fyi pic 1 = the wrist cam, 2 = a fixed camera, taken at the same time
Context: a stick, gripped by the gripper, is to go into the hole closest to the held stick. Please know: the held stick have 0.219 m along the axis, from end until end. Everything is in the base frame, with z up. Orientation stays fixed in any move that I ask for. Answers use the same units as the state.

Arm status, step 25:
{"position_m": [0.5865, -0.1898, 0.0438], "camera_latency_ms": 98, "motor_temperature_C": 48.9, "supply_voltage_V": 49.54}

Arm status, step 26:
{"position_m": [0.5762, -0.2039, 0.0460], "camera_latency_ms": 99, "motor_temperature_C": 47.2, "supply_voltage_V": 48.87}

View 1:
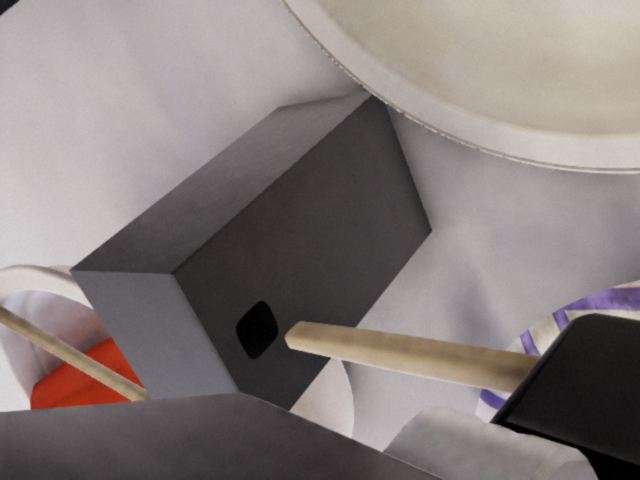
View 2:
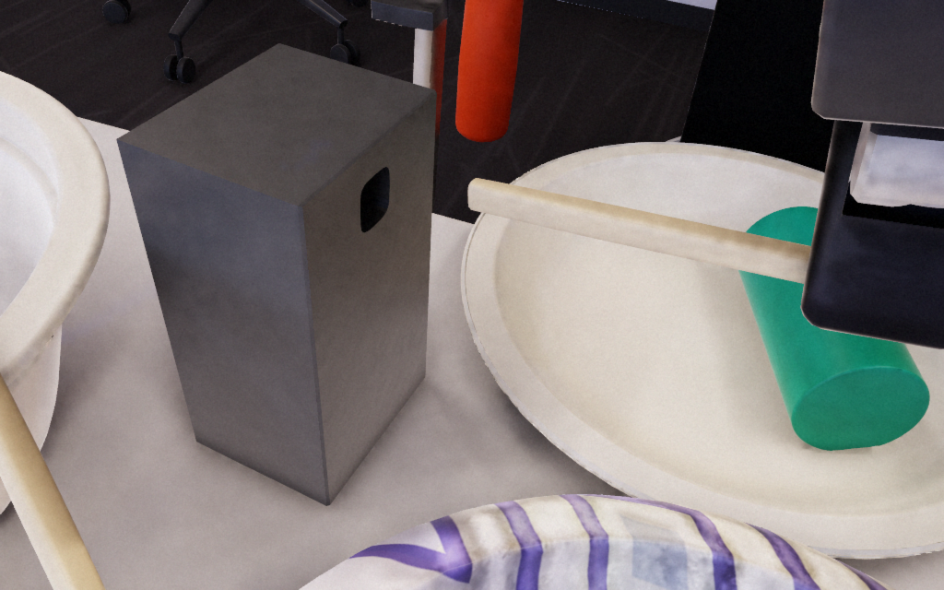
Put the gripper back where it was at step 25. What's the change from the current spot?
[0.0103, 0.0141, -0.0022]

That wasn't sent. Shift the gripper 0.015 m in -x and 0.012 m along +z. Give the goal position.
[0.5612, -0.2039, 0.0580]

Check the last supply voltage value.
48.87 V
